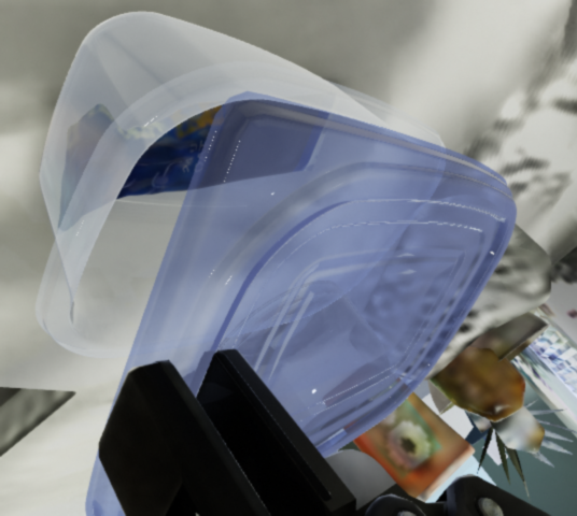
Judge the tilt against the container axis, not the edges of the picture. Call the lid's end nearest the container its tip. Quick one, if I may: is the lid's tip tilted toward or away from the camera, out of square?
Away
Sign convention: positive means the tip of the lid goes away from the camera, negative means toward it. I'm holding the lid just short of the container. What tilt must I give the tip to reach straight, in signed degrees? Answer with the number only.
-6
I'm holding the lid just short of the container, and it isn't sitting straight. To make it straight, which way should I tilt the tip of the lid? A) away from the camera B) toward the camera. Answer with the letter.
B
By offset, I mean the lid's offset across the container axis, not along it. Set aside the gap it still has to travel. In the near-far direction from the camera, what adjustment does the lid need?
Move it farther from the camera.
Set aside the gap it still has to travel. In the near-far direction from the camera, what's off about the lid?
It's too near the camera.
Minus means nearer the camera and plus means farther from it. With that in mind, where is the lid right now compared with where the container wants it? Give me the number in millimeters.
-6.8 mm
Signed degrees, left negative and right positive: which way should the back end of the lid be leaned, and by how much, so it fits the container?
-12°
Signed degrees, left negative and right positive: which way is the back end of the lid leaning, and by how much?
+12°
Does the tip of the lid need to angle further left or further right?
Further right
